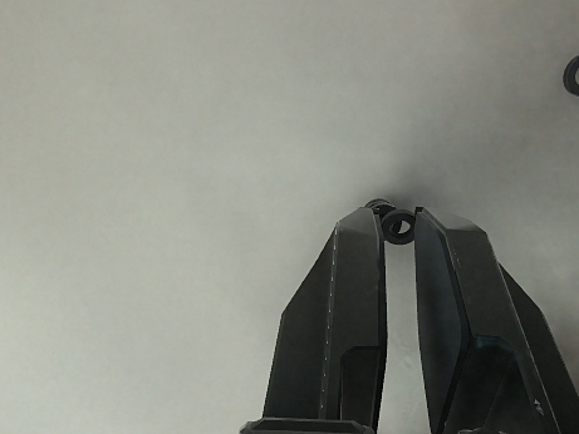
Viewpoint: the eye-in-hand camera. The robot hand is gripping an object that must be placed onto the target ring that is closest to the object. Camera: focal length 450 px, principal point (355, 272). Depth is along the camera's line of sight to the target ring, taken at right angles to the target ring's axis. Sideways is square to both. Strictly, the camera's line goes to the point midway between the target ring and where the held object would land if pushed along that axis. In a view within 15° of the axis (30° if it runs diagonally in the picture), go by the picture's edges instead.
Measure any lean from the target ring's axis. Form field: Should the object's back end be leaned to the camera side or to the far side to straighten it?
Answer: The back end should be leaned 14° to the camera side.

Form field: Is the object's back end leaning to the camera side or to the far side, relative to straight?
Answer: The back end leans 14° to the far side.

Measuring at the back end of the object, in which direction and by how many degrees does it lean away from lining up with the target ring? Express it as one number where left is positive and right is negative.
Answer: +11°

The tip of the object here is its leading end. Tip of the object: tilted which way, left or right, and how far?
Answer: 11° to the right

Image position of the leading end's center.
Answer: (400, 224)

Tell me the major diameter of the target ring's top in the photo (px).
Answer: 38

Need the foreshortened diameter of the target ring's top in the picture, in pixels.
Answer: 36

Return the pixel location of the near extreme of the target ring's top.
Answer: (376, 206)

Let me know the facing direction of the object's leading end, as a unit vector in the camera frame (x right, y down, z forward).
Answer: [0.03, -0.65, 0.76]

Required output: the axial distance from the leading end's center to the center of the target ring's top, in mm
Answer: 3.0

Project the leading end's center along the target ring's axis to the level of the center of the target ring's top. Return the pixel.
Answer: (398, 221)

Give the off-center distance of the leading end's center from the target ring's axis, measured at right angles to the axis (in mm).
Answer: 3.8
